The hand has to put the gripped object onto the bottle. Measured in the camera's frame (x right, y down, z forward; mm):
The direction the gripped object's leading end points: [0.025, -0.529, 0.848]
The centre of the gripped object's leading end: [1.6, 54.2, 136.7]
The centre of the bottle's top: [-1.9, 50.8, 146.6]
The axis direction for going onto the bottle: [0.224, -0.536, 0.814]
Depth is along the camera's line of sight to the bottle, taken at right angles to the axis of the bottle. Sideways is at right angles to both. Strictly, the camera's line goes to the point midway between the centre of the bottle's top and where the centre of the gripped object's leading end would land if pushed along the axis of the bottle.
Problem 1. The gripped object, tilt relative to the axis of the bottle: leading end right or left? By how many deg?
11 degrees left

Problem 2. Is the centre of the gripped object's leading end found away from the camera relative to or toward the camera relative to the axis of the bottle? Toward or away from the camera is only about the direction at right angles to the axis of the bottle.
toward

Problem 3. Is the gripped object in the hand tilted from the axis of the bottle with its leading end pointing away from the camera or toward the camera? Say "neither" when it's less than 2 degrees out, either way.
away

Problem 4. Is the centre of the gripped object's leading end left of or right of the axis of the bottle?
right
